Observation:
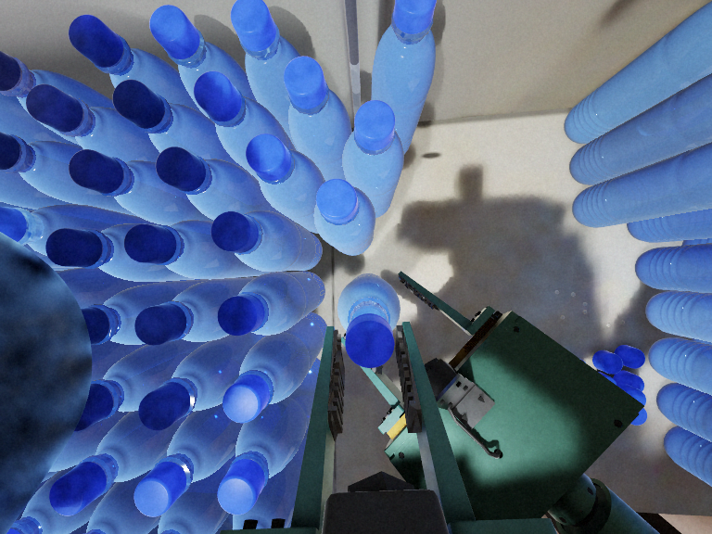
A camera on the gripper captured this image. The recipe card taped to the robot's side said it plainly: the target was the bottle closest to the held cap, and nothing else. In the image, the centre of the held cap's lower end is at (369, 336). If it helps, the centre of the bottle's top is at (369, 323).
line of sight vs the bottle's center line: 13 degrees
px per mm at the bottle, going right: 1.5
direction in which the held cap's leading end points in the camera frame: [0.03, -0.12, 0.99]
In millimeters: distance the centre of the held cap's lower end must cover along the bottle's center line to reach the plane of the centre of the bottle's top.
Unclear when looking along the axis: roughly 2 to 20 mm. A look from the side would help.
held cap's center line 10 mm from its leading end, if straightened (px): (369, 340)
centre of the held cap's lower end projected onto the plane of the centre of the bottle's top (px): (369, 331)
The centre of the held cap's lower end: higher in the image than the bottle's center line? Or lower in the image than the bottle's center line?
lower
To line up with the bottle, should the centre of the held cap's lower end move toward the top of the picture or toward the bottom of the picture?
up
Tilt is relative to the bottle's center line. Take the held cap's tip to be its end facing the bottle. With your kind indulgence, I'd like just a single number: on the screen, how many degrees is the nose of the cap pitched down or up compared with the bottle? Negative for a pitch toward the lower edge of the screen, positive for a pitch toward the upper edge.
+7°
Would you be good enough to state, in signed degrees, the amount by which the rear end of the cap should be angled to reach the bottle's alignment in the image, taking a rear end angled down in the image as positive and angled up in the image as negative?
-7°
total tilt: 7 degrees
